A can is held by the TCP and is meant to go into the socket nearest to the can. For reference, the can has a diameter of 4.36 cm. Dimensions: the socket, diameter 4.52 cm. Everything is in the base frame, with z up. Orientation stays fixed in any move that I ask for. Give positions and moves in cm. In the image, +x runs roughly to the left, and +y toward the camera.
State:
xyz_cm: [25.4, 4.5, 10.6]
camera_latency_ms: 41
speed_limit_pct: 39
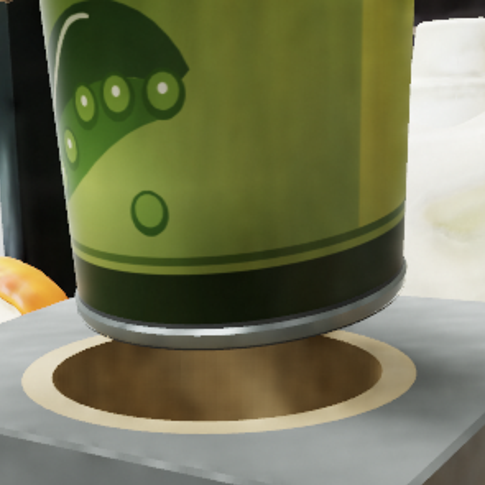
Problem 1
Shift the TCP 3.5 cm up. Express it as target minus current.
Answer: [0.0, 0.0, 3.5]
